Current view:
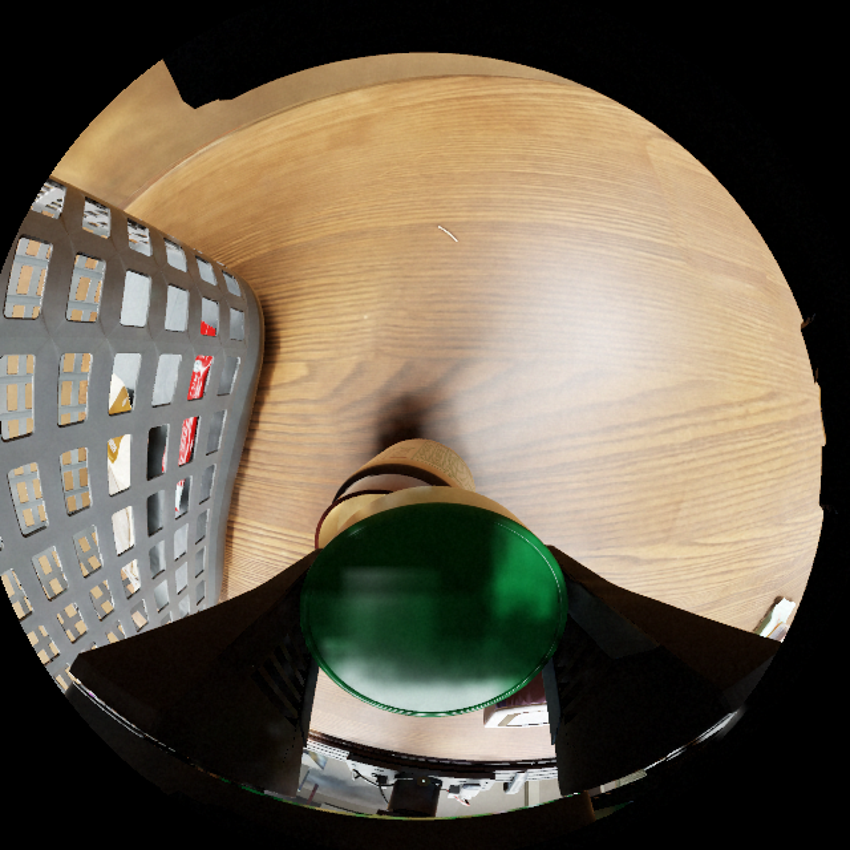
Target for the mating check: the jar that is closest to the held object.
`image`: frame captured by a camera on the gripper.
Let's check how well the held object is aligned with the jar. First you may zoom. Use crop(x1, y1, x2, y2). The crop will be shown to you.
crop(210, 360, 640, 790)
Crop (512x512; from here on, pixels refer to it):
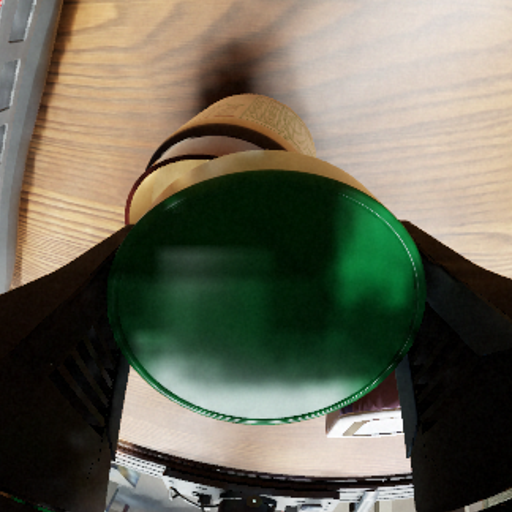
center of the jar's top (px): (208, 240)
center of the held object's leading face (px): (265, 280)
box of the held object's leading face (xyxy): [132, 150, 396, 375]
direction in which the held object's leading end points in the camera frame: [-0.01, 0.04, 1.00]
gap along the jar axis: 22.7 mm
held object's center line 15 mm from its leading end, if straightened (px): (256, 322)
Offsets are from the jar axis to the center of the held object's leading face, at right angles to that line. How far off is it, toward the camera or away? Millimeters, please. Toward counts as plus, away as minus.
+10.8 mm
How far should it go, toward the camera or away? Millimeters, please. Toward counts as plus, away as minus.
-10.8 mm
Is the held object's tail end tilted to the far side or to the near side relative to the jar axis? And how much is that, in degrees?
near side, 13°
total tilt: 14°
